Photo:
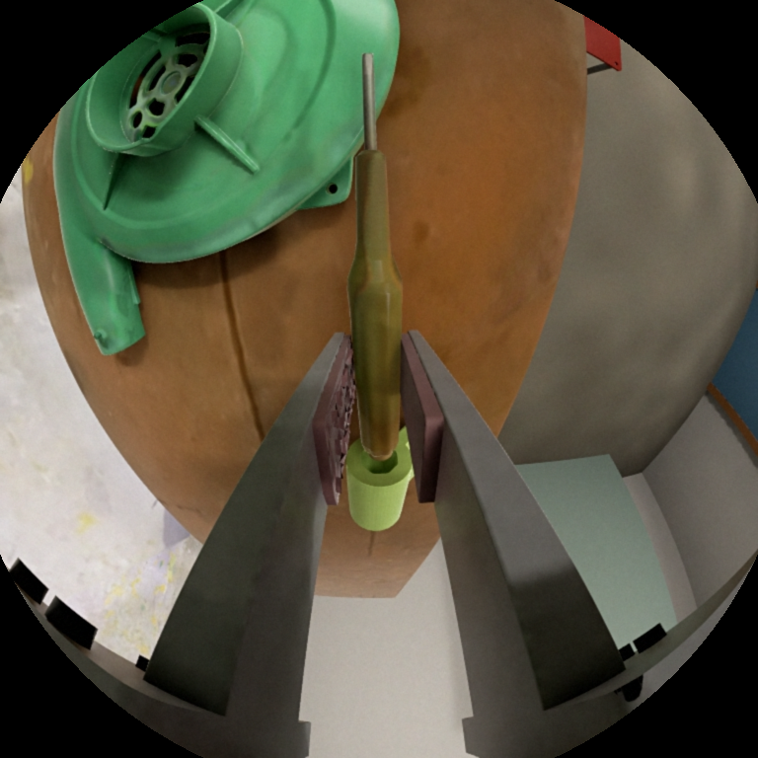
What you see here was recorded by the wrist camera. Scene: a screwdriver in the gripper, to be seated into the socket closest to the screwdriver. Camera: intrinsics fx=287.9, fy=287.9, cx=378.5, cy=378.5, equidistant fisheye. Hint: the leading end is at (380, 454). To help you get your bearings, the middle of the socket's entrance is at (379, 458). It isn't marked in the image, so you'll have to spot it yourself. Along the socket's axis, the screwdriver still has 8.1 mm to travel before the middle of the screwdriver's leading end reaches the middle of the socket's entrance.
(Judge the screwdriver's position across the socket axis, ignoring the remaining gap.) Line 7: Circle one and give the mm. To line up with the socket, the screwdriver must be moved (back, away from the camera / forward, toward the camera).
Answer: Back, away from the camera, 3.7 mm
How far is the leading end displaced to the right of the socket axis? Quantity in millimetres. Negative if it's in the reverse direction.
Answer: 0.3
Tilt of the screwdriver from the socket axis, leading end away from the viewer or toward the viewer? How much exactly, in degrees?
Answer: 6 degrees toward
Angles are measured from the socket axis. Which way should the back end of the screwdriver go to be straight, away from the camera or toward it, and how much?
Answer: Toward the camera, 6 degrees.
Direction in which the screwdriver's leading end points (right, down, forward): [0.03, 0.84, 0.54]
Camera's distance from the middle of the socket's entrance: 12.8 cm
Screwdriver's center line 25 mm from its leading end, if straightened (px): (383, 411)
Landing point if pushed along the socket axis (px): (379, 465)
